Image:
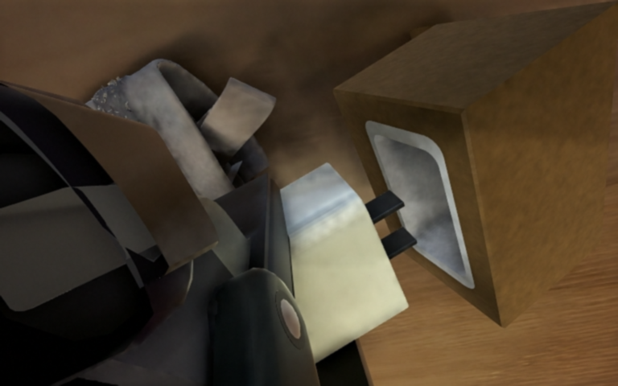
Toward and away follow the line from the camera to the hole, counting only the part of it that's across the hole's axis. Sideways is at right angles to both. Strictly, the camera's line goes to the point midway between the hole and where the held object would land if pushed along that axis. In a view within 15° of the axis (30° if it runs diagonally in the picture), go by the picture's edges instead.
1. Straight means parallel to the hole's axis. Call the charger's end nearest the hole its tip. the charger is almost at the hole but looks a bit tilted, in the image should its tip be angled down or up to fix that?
its tip should be angled up.
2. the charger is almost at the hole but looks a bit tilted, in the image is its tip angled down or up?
its tip is angled down.
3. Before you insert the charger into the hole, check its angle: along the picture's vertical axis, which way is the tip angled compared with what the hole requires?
Down
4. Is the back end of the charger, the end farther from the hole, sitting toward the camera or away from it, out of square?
Away from it
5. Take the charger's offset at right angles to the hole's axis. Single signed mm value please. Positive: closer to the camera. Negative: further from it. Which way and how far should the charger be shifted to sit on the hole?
-2.3
